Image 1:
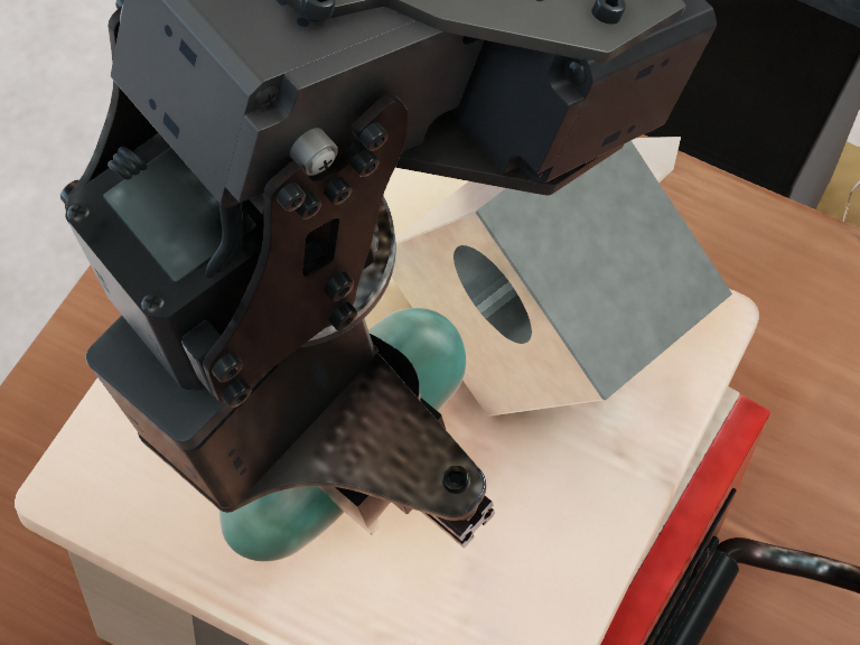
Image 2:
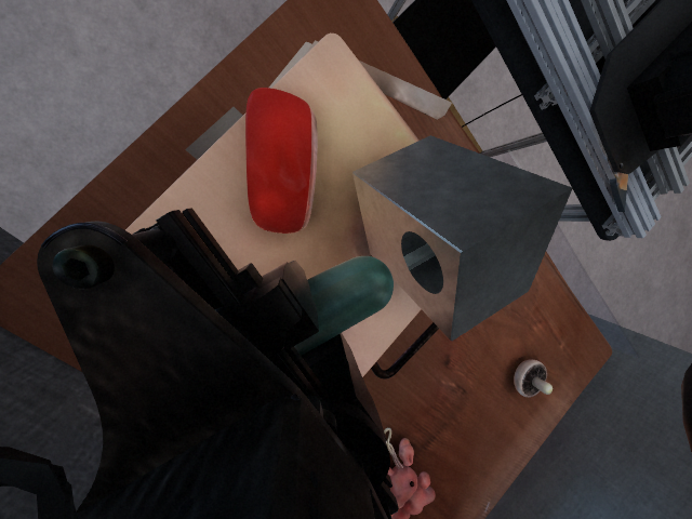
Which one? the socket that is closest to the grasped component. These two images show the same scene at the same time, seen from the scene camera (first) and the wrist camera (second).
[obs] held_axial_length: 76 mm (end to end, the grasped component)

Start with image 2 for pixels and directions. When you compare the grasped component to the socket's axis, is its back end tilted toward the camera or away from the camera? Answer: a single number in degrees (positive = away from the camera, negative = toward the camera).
13
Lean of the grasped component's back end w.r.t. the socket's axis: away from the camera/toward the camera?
Away
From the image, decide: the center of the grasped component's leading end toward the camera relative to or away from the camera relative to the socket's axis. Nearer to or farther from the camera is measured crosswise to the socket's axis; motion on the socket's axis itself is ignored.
Away
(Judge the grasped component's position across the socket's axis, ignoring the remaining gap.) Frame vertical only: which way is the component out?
Toward the top
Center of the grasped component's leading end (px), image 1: (450, 322)
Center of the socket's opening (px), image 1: (492, 295)
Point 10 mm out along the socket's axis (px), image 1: (462, 318)
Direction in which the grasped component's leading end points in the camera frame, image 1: [0.68, -0.70, 0.20]
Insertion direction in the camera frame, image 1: [0.74, -0.57, 0.36]
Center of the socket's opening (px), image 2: (420, 263)
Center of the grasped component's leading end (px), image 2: (390, 270)
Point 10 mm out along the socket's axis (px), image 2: (399, 275)
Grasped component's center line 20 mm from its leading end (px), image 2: (345, 295)
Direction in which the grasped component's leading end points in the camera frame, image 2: [0.88, -0.48, -0.03]
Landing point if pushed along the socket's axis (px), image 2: (414, 257)
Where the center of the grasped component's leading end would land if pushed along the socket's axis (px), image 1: (484, 295)
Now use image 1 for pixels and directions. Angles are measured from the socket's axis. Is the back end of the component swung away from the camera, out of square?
Yes
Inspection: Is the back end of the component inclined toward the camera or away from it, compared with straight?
The back end is inclined 10° away from the camera.
